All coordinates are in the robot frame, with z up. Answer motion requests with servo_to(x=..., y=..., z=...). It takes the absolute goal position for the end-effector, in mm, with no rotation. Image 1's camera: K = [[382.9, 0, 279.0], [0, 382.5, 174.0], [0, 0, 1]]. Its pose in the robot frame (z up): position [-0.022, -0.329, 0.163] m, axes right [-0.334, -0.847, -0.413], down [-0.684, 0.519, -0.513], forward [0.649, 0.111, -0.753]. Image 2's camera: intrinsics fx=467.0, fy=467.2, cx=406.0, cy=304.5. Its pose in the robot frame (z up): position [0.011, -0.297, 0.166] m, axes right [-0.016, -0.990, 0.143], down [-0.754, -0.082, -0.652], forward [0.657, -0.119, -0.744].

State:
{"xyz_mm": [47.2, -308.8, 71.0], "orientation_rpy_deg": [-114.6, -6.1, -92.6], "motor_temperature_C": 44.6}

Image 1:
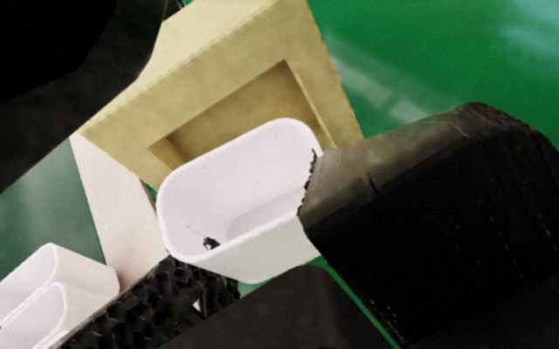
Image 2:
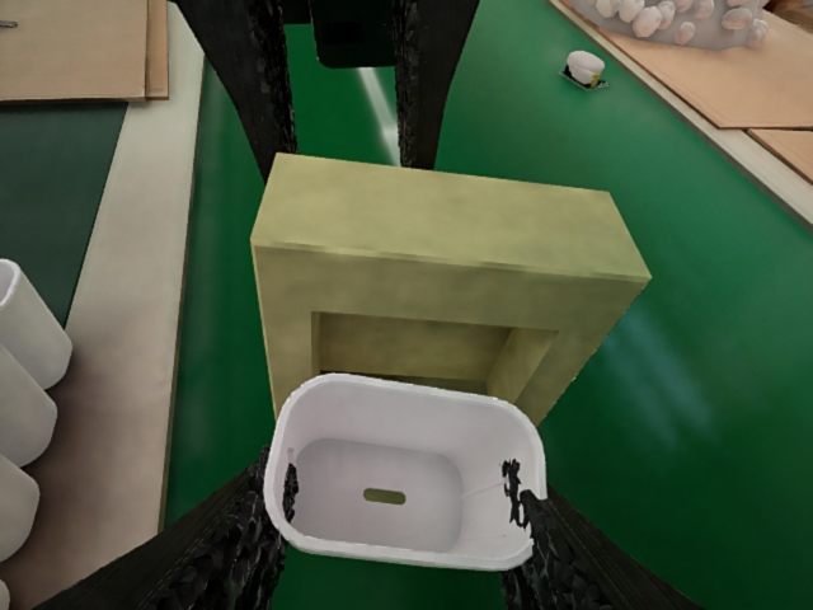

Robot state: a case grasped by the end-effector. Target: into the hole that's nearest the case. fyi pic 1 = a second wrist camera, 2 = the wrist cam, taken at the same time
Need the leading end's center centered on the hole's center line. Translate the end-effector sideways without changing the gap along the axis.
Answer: servo_to(x=47.2, y=-313.1, z=73.3)
